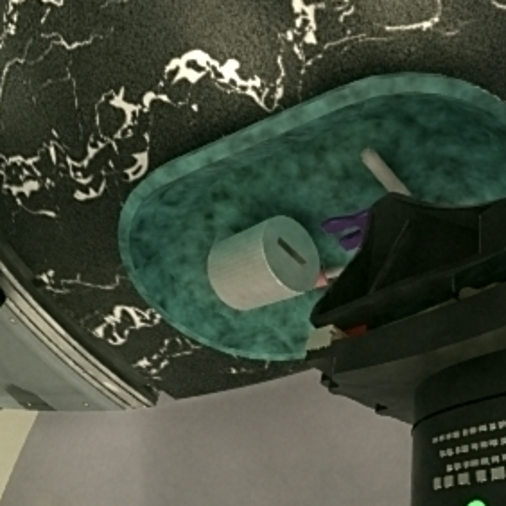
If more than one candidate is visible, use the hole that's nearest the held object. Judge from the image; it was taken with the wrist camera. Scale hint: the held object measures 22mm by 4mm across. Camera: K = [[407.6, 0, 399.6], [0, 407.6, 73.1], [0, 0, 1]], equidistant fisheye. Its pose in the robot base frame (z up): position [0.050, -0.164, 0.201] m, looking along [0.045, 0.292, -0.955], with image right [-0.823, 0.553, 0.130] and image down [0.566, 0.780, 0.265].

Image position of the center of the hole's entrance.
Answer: x=292, y=253
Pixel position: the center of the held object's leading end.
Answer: x=333, y=237
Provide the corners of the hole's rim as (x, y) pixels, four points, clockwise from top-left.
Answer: x=279, y=235, x=308, y=263, x=306, y=270, x=276, y=242
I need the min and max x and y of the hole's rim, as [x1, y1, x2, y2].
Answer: [276, 235, 308, 270]
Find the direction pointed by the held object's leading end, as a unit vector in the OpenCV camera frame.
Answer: [-0.85, 0.49, 0.21]
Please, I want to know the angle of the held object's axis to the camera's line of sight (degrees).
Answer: 59
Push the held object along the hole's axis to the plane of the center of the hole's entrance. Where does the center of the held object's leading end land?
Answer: x=300, y=251
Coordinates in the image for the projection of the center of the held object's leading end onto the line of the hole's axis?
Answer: x=326, y=239
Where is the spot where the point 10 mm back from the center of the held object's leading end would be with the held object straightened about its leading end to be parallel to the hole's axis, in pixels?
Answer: x=349, y=230
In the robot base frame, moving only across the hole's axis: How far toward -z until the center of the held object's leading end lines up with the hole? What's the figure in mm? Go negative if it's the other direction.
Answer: -5.2
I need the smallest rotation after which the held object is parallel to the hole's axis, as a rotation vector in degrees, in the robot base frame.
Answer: [0, 1, 1]
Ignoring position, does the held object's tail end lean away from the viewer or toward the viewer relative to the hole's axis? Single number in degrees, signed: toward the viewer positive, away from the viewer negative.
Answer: -2
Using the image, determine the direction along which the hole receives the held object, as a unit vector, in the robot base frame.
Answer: [0.98, 0.00, -0.21]
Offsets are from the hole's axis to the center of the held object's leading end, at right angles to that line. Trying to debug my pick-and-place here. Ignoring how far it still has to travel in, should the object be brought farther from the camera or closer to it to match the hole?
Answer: Closer
